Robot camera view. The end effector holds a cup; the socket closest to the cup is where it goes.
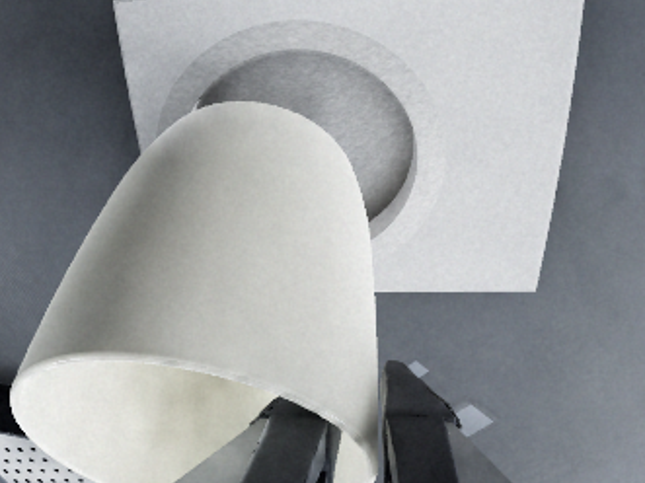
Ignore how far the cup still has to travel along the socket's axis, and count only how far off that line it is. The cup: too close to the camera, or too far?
Too far

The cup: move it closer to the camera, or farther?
Closer

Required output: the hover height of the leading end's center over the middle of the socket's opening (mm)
6.7

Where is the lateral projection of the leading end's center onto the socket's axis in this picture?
(297, 173)

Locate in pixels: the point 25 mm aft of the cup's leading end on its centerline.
(237, 243)

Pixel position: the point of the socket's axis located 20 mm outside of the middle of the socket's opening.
(293, 194)

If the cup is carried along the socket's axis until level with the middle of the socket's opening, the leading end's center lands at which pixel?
(256, 172)

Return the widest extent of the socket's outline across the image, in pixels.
236

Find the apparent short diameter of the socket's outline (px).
209

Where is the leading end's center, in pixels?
(253, 182)

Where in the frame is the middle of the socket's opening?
(298, 163)

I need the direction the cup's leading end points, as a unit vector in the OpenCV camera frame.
[0.08, -0.82, 0.57]

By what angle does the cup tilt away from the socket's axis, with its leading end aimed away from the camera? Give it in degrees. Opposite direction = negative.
-14

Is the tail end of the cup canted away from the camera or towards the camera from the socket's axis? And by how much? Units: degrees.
14° away

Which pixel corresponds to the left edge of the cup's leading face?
(156, 163)

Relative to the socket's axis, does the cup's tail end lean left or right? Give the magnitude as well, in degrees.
0°

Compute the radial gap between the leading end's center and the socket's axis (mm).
13.4
